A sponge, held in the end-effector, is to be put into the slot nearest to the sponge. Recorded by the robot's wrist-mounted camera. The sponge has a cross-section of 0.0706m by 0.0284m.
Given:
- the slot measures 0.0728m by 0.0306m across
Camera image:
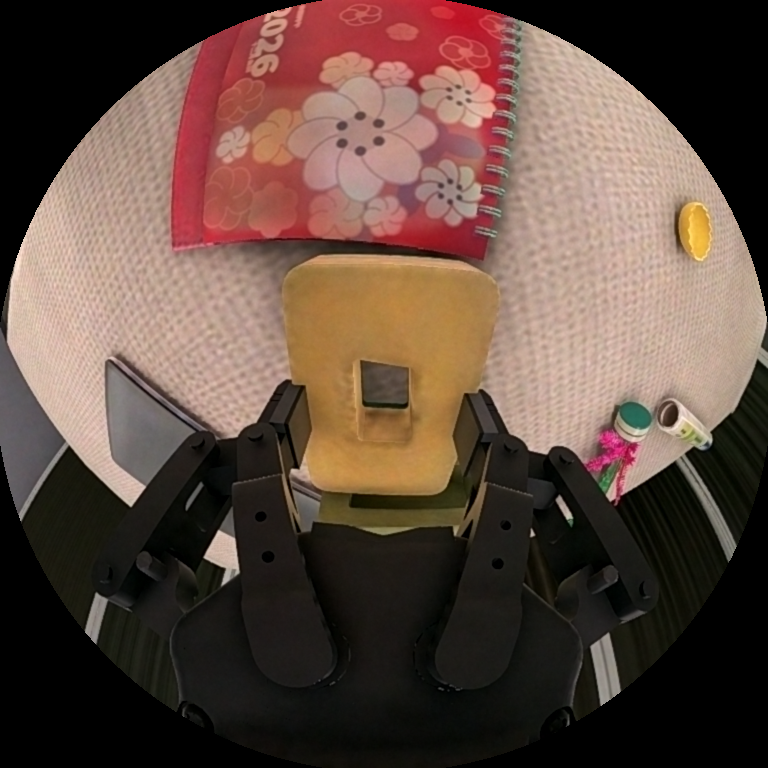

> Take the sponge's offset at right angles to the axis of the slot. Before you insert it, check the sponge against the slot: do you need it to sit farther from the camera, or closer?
Closer
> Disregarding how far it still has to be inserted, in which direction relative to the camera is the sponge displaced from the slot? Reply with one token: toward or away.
away
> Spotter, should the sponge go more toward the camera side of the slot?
Yes
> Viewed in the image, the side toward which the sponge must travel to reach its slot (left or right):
Right
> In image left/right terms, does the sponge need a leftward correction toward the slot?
No
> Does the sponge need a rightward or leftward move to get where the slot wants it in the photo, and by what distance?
Rightward, 22 mm
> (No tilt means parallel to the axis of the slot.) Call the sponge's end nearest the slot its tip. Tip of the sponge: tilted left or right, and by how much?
Right by 2°
